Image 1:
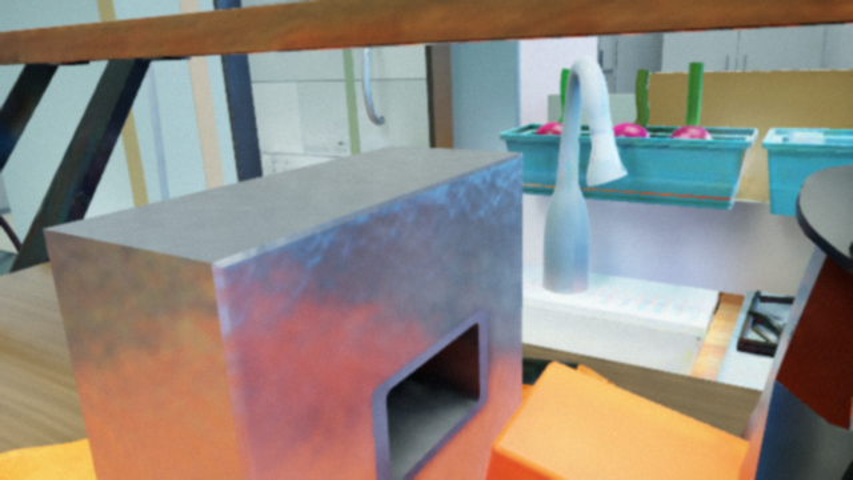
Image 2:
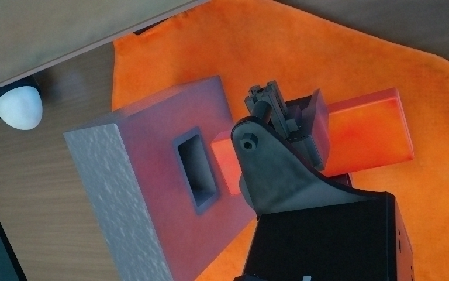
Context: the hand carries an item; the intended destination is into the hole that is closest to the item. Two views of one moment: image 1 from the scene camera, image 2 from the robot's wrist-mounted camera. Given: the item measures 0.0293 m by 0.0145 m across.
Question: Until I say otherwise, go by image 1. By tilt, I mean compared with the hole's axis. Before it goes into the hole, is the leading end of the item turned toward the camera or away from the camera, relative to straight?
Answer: toward
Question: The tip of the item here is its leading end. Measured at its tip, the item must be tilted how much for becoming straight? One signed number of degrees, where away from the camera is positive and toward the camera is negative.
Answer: +10°
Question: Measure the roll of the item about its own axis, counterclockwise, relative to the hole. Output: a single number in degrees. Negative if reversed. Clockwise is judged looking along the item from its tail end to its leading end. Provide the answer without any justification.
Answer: 3
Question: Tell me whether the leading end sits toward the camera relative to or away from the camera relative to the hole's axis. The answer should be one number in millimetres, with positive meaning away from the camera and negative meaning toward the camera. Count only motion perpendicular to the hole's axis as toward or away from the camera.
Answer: 2.1
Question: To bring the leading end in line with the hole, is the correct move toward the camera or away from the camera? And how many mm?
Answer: Toward, 2.1 mm
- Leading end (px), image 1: (516, 427)
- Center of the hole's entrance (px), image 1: (439, 397)
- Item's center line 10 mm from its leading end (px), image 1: (568, 452)
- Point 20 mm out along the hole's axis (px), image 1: (536, 424)
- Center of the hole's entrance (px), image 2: (197, 170)
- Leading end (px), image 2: (224, 164)
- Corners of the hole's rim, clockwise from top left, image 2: (176, 146), (198, 133), (217, 191), (197, 207)
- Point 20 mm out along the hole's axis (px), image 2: (229, 167)
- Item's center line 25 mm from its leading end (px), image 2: (270, 153)
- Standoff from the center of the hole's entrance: 15.7 mm
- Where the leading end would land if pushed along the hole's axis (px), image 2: (200, 166)
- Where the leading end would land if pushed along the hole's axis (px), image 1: (441, 405)
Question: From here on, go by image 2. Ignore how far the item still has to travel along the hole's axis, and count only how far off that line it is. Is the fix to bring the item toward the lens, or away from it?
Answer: Toward the lens, 1.9 mm.
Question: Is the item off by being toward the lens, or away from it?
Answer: Away from the lens, 1.9 mm.
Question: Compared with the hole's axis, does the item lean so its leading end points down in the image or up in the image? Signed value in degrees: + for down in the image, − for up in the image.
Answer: 7
